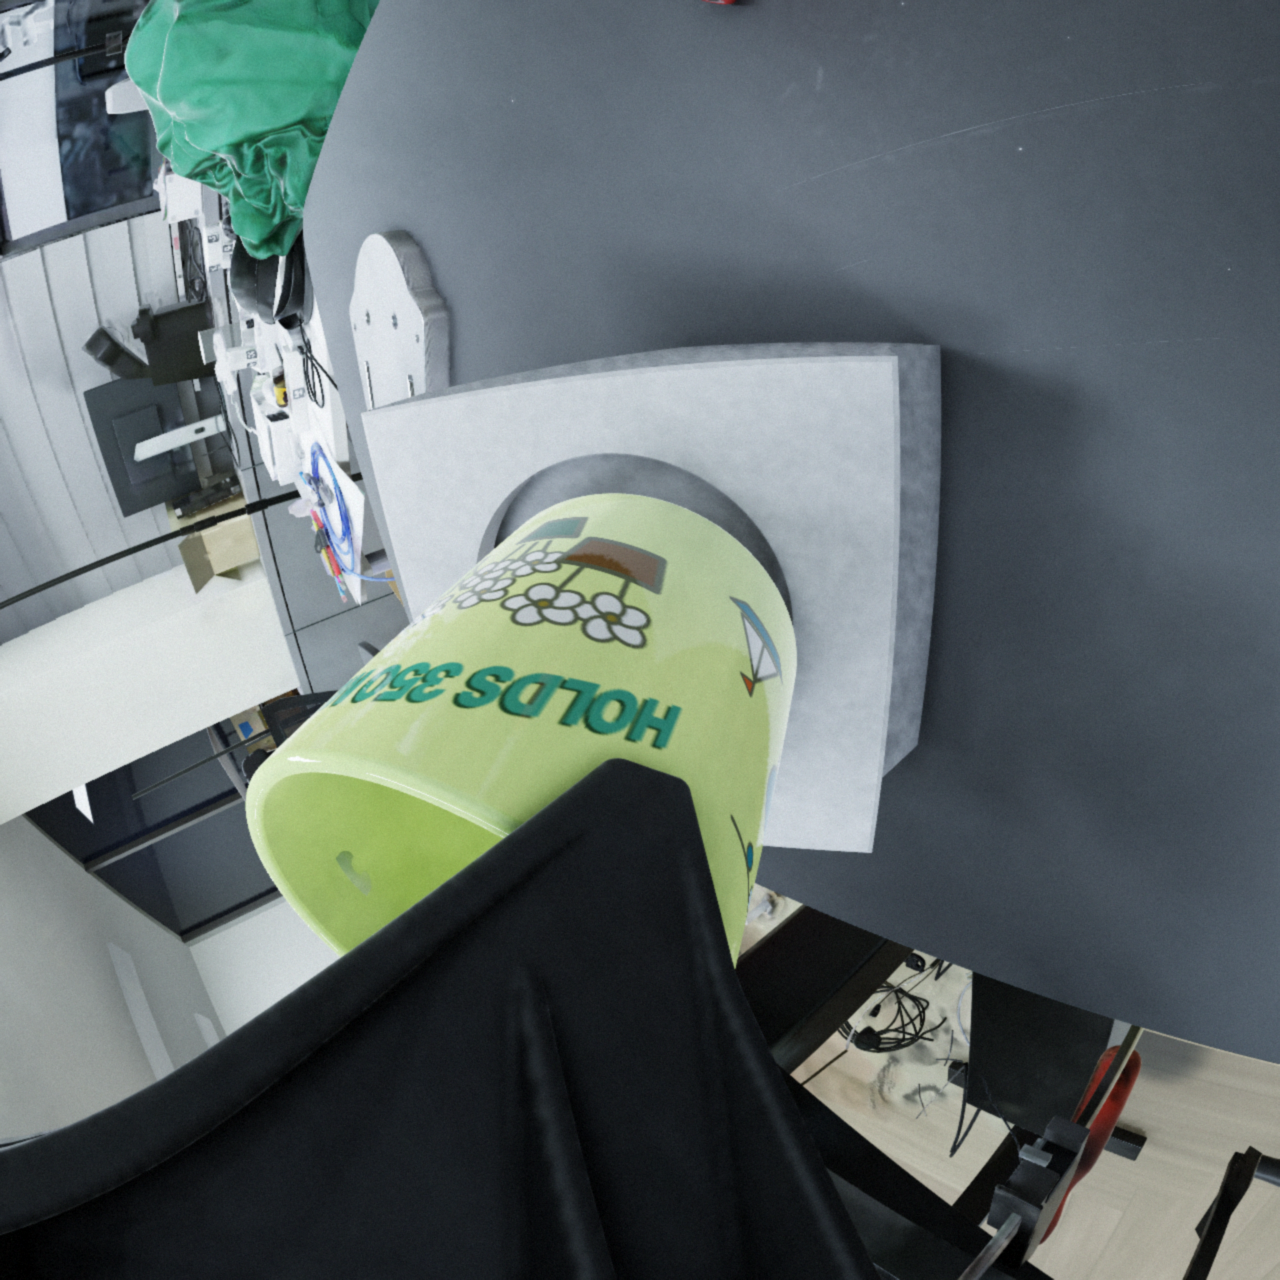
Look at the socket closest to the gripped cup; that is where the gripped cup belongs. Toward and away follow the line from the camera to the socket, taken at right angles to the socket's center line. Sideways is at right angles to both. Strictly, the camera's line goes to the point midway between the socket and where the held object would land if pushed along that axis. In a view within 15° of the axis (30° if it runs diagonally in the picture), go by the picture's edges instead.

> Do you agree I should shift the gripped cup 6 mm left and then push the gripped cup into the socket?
No. Tilt the gripped cup's back end 3 deg towards the camera, pivoting on its leading end. Then make that move, and push it straight in.

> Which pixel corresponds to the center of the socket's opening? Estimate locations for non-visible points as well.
(623, 618)

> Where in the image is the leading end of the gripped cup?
(634, 644)

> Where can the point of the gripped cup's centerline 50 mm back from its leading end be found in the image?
(560, 774)

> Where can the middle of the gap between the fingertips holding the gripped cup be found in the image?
(625, 786)

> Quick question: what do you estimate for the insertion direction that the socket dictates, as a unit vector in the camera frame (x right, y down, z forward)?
[0.28, -0.47, 0.83]

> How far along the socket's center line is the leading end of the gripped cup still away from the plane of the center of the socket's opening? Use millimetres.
6 mm

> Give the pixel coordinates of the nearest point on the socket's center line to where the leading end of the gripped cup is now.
(616, 629)

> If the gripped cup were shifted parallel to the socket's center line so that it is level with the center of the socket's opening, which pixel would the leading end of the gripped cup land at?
(641, 633)
